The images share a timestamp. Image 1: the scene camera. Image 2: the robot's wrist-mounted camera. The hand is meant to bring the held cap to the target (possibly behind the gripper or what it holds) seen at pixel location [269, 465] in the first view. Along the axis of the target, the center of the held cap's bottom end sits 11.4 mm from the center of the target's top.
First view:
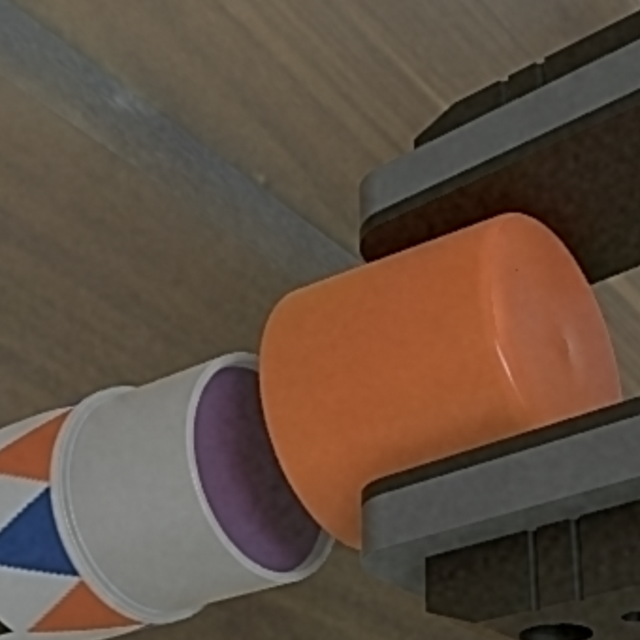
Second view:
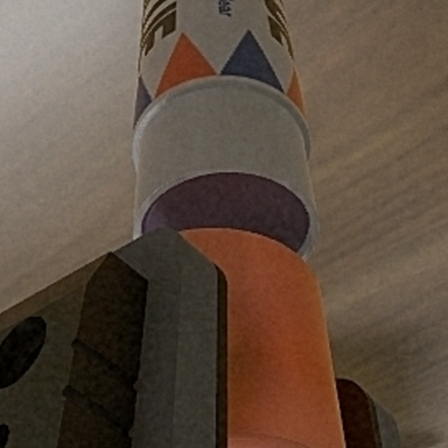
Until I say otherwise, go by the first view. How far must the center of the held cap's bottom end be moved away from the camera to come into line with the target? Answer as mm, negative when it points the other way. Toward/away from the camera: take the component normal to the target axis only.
1.2

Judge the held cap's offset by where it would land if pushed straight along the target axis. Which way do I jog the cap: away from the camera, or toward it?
away

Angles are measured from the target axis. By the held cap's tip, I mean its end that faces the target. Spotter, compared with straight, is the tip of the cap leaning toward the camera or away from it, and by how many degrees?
Toward the camera, 1.9°

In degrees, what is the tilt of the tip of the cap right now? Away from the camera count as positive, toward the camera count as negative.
-1.9°
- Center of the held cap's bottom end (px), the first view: (344, 419)
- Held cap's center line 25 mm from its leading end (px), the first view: (566, 345)
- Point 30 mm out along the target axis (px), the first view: (515, 389)
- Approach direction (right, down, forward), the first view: [-0.83, 0.23, 0.51]
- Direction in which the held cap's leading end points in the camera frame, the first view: [-0.84, 0.24, 0.48]
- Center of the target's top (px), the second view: (226, 236)
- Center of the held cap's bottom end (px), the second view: (209, 307)
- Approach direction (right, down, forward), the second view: [-0.05, -0.64, 0.77]
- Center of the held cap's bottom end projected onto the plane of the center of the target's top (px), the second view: (207, 238)
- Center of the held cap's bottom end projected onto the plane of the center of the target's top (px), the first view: (256, 447)
